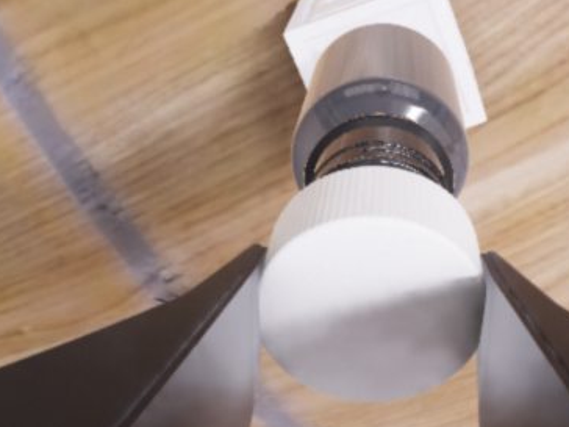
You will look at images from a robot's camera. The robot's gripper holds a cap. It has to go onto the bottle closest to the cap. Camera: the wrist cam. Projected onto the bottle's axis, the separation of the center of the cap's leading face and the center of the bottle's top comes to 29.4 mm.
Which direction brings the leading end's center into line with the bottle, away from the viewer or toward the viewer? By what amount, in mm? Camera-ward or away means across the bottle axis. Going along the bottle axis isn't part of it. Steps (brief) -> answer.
Leading end at (373, 259), bottle at (376, 223)
Gap along the axis ≈ 29.4 mm
Pushed straight on, it lands at (377, 178)
Its miss has a component of 45.1 px toward the viewer
Scale that way ≈ 3.87 px/mm
Offset = 45.1 / 3.87 = 11.7 mm
Answer: 11.7 mm away
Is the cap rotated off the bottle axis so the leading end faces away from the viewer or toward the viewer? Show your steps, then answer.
Leading end at (373, 259)
10 mm back along its center line: (372, 290)
If it were straight, that would be at (371, 293)
The difference has a component of 3.5 px toward the viewer
At about 4.59 px/mm, that's 3.5 / 4.59 = 0.8 mm
Its back end leans asin(0.8 / 10) = 5° that way, so its leading end points away from the viewer
Answer: Away
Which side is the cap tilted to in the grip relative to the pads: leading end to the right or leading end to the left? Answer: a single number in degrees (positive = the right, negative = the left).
0
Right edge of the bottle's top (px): (451, 226)
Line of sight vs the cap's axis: 32°
